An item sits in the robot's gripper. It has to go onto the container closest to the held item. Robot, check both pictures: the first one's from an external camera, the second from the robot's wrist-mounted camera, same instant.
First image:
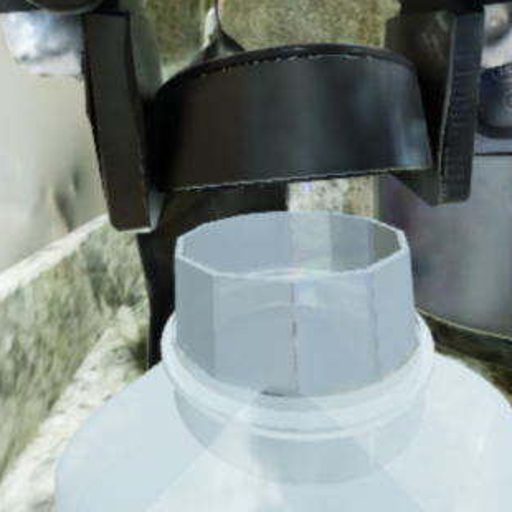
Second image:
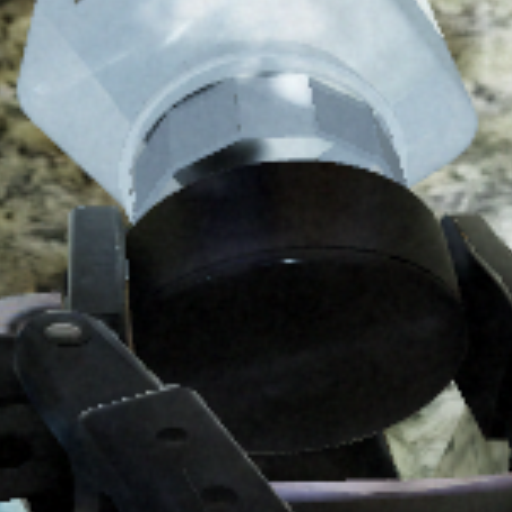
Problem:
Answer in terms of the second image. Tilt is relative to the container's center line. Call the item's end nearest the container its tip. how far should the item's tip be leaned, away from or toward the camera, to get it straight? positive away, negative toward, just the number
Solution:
+8°

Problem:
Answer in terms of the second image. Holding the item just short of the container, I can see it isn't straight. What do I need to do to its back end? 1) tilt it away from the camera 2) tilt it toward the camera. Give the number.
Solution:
2

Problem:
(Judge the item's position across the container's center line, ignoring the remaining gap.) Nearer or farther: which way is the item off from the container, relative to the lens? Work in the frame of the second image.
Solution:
Nearer
